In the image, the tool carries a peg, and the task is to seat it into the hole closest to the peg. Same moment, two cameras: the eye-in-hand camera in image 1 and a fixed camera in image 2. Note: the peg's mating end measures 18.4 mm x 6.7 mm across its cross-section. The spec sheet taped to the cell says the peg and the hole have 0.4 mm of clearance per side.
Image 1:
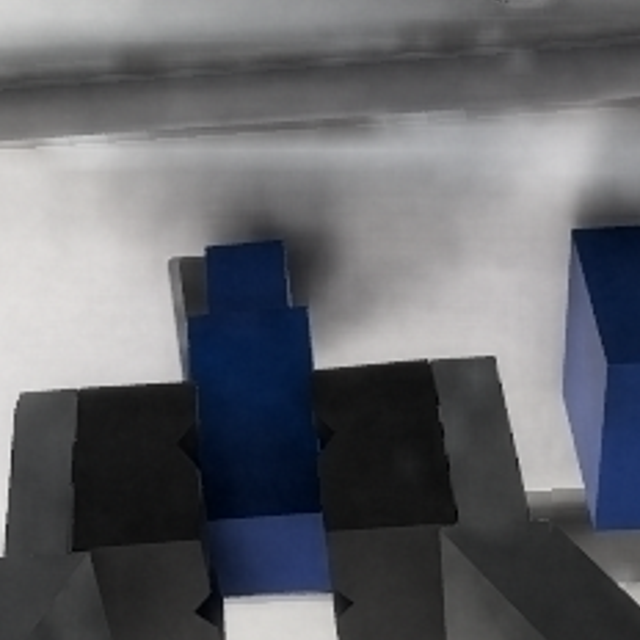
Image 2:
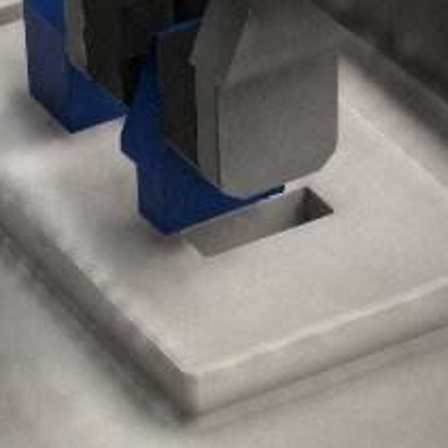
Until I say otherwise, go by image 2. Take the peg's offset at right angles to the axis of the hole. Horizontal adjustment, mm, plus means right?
6 mm
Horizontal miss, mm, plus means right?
-6 mm
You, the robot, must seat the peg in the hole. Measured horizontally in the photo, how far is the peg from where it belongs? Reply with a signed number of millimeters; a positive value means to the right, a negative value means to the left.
-6 mm
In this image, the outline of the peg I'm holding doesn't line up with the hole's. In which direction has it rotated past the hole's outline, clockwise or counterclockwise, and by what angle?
Counterclockwise, 2°.
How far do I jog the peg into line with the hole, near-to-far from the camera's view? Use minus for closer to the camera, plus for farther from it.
-1 mm
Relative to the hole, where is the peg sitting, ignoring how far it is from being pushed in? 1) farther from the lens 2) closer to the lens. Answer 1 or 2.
1
